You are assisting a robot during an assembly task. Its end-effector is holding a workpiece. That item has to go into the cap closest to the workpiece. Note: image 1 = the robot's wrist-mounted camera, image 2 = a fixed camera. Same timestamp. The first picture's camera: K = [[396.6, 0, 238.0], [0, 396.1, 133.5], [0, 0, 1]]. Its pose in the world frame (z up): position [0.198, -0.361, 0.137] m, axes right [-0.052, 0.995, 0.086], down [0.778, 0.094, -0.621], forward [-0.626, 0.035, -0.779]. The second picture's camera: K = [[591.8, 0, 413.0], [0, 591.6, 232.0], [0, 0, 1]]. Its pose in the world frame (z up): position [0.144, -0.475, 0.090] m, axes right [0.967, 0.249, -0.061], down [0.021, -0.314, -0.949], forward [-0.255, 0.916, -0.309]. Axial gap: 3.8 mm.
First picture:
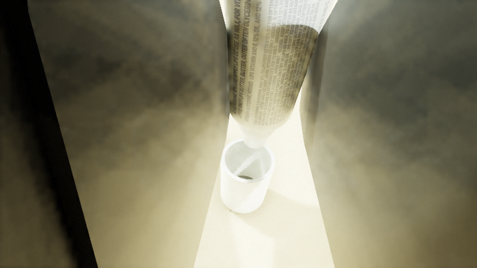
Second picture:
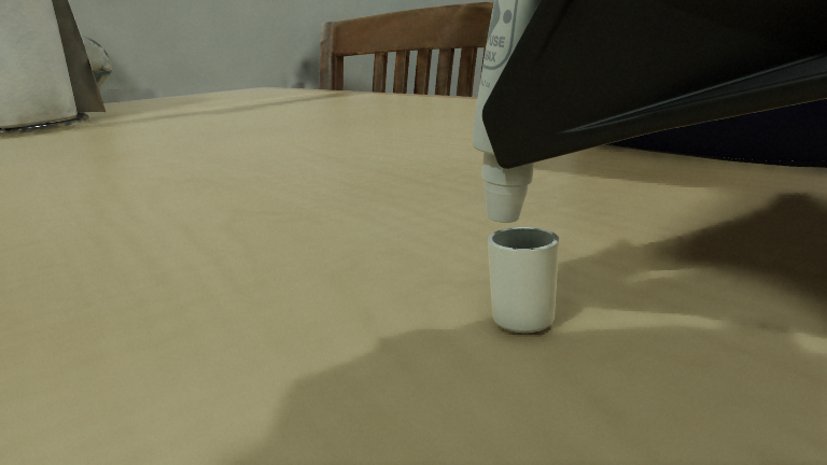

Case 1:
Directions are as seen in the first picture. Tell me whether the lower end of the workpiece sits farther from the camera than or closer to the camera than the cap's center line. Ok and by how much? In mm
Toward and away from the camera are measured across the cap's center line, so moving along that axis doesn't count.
5 mm farther

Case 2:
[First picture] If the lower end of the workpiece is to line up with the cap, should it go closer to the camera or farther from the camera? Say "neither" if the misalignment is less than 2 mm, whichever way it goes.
closer

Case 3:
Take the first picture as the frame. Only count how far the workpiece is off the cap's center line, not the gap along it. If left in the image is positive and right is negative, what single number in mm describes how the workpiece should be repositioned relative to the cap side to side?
+1 mm

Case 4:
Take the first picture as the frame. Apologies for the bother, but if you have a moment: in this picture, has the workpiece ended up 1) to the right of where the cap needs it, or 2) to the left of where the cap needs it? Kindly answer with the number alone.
1

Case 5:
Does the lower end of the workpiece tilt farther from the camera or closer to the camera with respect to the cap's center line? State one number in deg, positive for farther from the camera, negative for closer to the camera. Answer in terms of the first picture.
7

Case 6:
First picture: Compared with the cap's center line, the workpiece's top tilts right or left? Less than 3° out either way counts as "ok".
ok

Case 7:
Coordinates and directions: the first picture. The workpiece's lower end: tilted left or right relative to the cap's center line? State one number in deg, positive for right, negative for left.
1

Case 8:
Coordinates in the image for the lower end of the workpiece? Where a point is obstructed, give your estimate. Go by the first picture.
(254, 138)

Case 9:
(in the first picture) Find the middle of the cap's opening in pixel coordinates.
(248, 159)

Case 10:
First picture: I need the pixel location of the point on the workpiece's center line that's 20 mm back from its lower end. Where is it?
(262, 93)

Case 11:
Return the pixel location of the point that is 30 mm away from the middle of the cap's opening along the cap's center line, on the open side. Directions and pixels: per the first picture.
(262, 79)

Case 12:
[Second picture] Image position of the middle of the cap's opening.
(522, 238)

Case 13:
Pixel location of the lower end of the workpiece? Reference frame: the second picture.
(502, 219)

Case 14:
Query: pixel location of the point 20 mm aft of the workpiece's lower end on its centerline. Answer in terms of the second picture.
(512, 126)

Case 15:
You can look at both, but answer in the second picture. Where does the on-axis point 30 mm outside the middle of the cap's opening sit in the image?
(522, 94)

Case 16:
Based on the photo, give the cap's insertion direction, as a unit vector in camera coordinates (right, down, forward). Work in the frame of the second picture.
[0.06, 0.95, 0.31]

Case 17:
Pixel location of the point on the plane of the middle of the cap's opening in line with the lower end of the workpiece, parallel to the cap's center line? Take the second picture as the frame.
(502, 235)

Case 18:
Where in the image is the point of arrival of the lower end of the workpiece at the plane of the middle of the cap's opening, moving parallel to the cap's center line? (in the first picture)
(253, 147)

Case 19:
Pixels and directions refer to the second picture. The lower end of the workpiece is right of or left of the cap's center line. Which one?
left

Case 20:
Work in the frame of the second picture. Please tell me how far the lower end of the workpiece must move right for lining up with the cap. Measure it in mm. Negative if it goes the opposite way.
4

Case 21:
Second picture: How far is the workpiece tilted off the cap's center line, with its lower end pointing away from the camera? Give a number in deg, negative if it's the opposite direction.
2

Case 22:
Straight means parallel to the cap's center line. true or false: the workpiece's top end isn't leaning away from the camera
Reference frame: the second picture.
true
